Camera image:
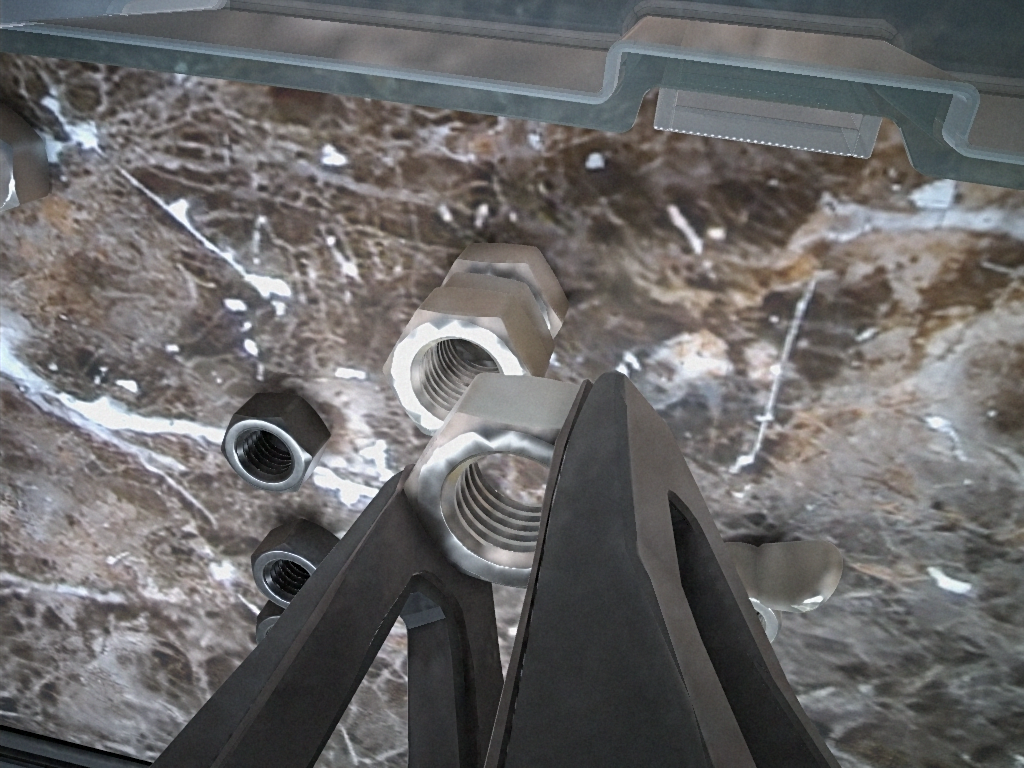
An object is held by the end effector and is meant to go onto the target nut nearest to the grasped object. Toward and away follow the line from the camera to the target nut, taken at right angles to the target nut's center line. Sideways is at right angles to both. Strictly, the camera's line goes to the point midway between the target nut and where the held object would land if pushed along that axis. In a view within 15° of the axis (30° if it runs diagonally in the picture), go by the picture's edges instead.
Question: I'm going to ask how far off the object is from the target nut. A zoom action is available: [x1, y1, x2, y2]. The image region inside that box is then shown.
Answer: [350, 50, 900, 600]
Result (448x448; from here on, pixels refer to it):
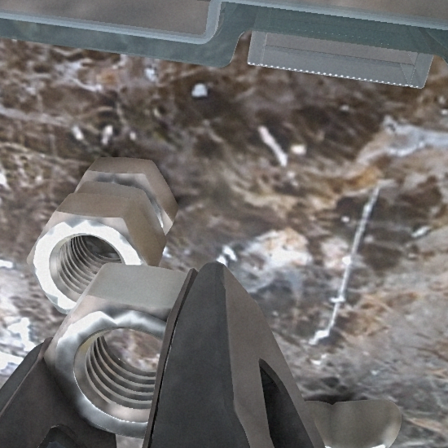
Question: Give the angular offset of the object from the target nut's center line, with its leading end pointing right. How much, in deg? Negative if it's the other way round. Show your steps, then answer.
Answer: Leading end at (147, 329)
10 mm back along its center line: (133, 366)
If it were straight, that would be at (133, 366)
The difference has a component of 0.6 px left
At about 6.82 px/mm, that's 0.6 / 6.82 = 0.1 mm
Its rear end leans asin(0.1 / 10) = 1° that way, so its leading end points right
Final answer: 1
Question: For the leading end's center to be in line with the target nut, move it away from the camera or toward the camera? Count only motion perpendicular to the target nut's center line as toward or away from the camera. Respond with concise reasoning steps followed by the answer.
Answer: Leading end at (147, 329), target nut at (87, 270)
Gap along the axis ≈ 24.0 mm
Pushed straight on, it lands at (170, 262)
Its miss has a component of 43.6 px toward the camera
Scale that way ≈ 4.36 px/mm
Offset = 43.6 / 4.36 = 10.0 mm
Final answer: Away
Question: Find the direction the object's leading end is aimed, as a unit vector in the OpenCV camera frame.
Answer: [0.22, -0.46, 0.86]
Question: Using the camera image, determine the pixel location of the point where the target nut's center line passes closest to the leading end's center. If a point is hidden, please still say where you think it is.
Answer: (48, 336)
